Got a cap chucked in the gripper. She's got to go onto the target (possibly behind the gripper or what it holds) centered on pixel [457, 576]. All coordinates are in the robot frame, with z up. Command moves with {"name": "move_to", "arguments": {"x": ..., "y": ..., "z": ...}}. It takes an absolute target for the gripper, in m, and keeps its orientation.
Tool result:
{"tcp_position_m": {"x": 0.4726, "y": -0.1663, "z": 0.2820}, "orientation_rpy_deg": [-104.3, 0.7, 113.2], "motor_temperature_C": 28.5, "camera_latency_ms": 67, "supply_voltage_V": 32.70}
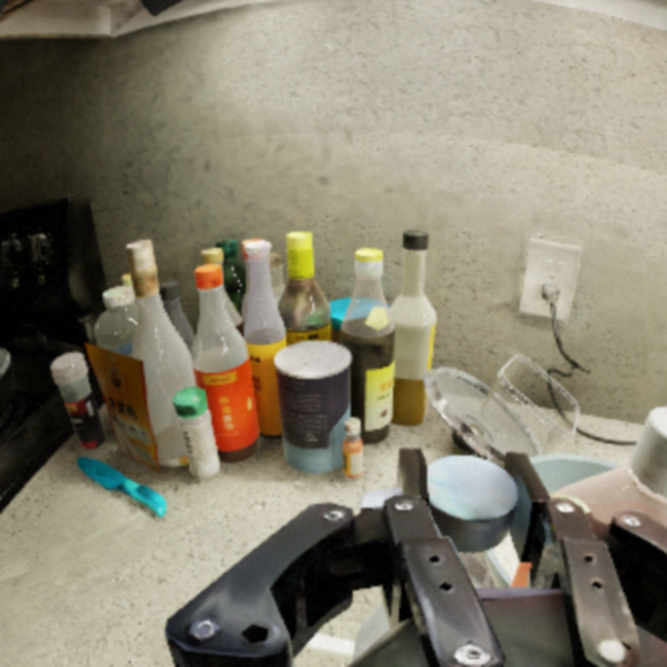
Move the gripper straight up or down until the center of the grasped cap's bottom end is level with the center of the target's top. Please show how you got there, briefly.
Now at {"x": 0.4726, "y": -0.1663, "z": 0.2820}
Move by {"x": 0.0000, "y": 0.0000, "z": -0.0284}
x: 0.4726 + 0.0000 = 0.4726
y: -0.1663 + 0.0000 = -0.1663
z: 0.2820 - 0.0284 = 0.2536
Answer: {"name": "move_to", "arguments": {"x": 0.4726, "y": -0.1663, "z": 0.2536}}

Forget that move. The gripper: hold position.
{"name": "move_to", "arguments": {"x": 0.4726, "y": -0.1663, "z": 0.2820}}

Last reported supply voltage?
32.70 V
